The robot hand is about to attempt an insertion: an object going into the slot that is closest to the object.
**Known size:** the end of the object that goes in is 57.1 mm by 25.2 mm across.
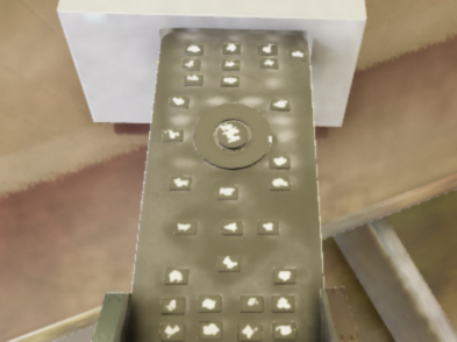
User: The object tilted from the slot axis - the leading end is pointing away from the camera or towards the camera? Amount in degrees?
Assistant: 0 deg
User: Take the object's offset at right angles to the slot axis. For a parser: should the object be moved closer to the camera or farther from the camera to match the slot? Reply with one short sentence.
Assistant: It should be moved farther from the camera.
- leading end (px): (235, 51)
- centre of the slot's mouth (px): (236, 52)
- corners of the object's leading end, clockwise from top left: (166, 29), (303, 33), (298, 70), (171, 68)
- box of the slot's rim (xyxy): [158, 26, 314, 76]
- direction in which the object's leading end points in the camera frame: [-0.02, -0.82, 0.57]
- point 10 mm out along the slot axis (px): (236, 72)
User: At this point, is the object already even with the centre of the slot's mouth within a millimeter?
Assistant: yes
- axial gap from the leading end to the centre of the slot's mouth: 1 mm
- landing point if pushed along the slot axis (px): (235, 49)
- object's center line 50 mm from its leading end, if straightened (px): (231, 157)
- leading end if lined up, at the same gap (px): (236, 54)
